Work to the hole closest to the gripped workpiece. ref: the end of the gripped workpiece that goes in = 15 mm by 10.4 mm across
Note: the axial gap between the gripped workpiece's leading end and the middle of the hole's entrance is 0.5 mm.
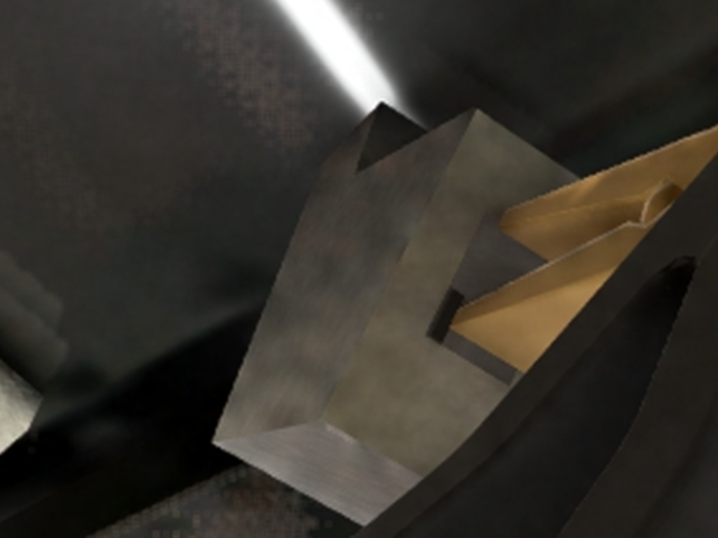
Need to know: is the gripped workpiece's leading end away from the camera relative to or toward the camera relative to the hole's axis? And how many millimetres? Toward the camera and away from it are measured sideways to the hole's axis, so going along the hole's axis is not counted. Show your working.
Leading end at [516, 292], hole at [497, 298]
Gap along the axis ≈ 0.5 mm
Pushed straight in, it lands at [514, 292]
Its miss has a component of 17.6 px away from the camera
Scale that way ≈ 8.05 px/mm
Offset = 17.6 / 8.05 = 2.2 mm
Final answer: 2.2 mm away
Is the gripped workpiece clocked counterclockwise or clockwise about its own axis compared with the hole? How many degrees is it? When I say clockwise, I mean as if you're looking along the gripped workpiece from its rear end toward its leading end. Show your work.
Across its leading end, its midline runs from [477, 268] to [553, 315]
Matched to the hole, that would run from [477, 268] to [553, 315]
So it's rolled about 0°
Final answer: 0 degrees
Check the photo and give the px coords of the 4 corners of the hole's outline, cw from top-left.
[485, 210], [566, 263], [509, 386], [424, 335]
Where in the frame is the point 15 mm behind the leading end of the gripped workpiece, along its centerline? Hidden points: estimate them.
[581, 271]
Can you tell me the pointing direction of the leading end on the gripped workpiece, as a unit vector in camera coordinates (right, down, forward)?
[-0.45, 0.15, 0.88]
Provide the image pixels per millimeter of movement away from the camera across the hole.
8.1
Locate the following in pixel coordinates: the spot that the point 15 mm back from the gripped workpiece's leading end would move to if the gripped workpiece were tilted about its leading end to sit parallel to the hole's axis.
[582, 271]
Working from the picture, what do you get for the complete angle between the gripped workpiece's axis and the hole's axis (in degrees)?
0
